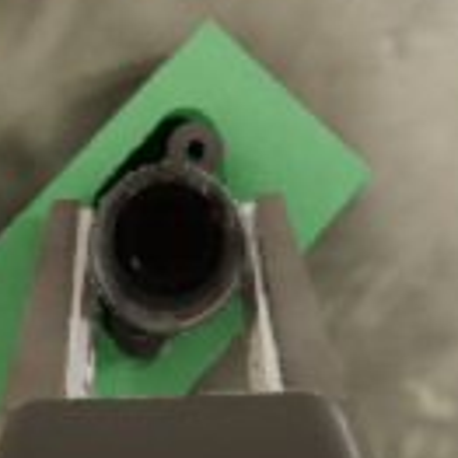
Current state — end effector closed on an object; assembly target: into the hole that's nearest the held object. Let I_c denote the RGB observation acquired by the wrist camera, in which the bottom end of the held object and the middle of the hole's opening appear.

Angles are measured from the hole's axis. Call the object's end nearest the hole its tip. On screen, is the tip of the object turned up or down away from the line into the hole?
down

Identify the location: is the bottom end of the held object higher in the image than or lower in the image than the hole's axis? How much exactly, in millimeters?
0 mm

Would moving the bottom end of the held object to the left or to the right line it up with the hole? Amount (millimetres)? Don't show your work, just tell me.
Left, 2 mm

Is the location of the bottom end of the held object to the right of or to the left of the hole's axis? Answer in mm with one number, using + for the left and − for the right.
-2

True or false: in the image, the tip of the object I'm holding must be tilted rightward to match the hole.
False

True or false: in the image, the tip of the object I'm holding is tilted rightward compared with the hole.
True
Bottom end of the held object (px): (169, 235)
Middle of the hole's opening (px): (159, 234)
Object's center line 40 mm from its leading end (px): (168, 245)
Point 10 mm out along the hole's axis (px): (162, 238)

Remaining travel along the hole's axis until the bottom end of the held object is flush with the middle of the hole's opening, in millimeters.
Can't tell exactly from nearly end-on: about 0 to 6 mm. A look from the side would settle it.
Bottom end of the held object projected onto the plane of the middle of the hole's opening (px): (168, 234)
